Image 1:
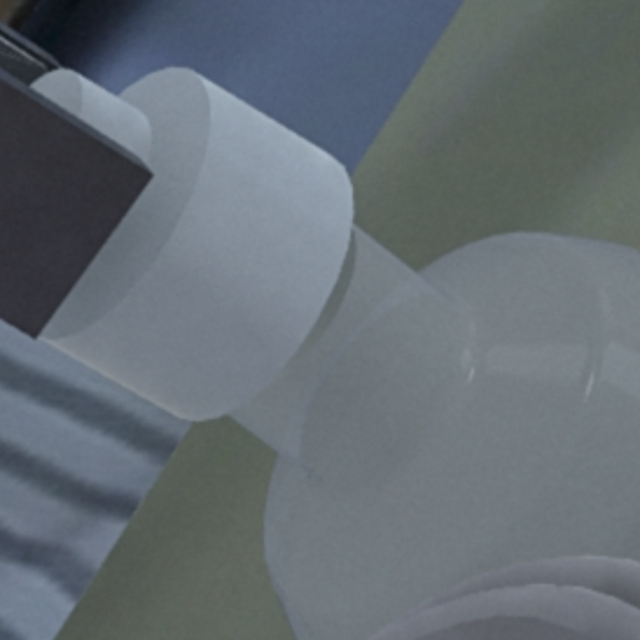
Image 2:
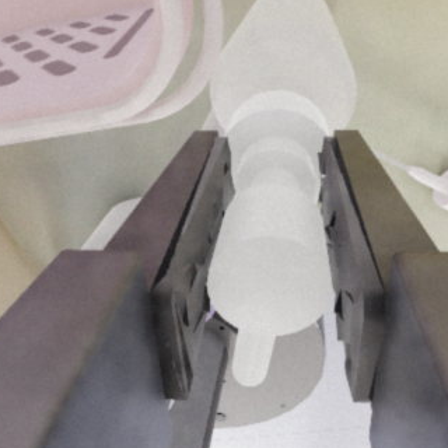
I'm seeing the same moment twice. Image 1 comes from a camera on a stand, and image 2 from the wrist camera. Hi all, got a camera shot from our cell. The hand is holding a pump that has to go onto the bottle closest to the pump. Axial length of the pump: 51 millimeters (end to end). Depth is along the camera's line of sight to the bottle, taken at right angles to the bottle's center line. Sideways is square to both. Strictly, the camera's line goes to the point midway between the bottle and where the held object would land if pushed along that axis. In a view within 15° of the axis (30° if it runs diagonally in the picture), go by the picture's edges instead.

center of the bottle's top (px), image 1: (382, 390)
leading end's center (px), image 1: (258, 288)
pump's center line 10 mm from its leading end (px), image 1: (167, 230)
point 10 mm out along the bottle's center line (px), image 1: (300, 328)
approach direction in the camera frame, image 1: [0.70, 0.52, 0.49]
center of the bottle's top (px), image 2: (280, 111)
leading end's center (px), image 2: (278, 138)
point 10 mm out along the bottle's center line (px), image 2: (279, 127)
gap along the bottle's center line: 15.5 mm
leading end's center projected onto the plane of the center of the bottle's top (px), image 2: (280, 113)
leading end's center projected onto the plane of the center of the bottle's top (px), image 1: (385, 385)

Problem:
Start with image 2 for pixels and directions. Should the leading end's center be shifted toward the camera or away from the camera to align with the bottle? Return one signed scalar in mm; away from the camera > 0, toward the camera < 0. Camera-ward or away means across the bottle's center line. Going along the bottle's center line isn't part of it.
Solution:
-0.4

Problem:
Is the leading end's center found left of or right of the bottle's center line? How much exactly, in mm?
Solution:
right, 0.1 mm

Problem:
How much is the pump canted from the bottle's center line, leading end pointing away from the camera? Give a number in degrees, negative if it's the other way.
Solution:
4
